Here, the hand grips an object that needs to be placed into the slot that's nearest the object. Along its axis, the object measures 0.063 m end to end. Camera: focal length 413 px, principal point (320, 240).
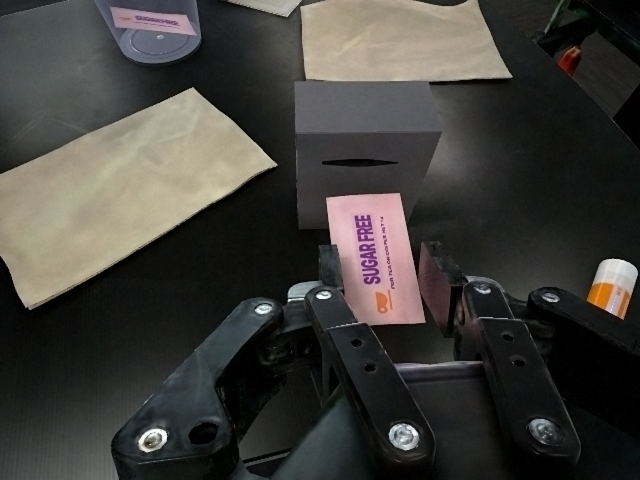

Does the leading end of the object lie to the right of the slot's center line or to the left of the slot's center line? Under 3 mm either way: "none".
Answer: none
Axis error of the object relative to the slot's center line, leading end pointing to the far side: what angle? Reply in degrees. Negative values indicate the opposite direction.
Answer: -5.8
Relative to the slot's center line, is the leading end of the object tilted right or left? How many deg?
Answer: left, 0.9°
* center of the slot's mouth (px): (360, 162)
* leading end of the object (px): (363, 194)
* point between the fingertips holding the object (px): (376, 264)
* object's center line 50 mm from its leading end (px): (378, 296)
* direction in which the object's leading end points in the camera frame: [-0.08, -0.89, 0.44]
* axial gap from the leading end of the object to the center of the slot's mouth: 20 mm
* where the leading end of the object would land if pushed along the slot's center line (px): (358, 163)
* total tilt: 5.9°
